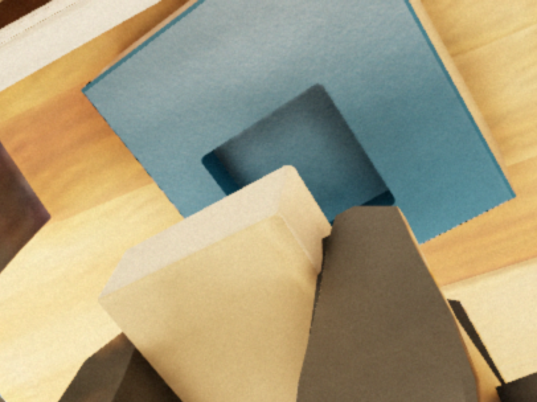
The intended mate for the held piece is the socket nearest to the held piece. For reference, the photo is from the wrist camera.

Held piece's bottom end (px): (258, 286)
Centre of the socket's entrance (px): (298, 180)
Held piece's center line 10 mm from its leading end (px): (248, 325)
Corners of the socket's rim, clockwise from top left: (198, 159), (319, 81), (397, 202), (279, 265)
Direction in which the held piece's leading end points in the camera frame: [0.12, -0.57, 0.81]
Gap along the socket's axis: 56.5 mm
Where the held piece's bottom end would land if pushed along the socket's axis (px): (297, 143)

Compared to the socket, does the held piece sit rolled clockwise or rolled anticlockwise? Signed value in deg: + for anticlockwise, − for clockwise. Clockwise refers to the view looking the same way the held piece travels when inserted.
-3

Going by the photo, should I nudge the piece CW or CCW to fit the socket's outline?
Nudge it 3° CCW.

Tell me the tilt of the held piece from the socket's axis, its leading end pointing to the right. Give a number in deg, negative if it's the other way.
0

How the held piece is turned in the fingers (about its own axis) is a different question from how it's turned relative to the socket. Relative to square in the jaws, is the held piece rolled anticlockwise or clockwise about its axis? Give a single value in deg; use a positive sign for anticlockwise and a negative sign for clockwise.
-1

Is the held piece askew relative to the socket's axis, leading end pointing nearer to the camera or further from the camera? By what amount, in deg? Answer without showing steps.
0°

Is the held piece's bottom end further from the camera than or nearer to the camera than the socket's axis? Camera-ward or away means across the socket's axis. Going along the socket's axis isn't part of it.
Nearer

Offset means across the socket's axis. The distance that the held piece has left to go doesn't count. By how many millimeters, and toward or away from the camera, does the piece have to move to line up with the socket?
8.2 mm away from the camera.
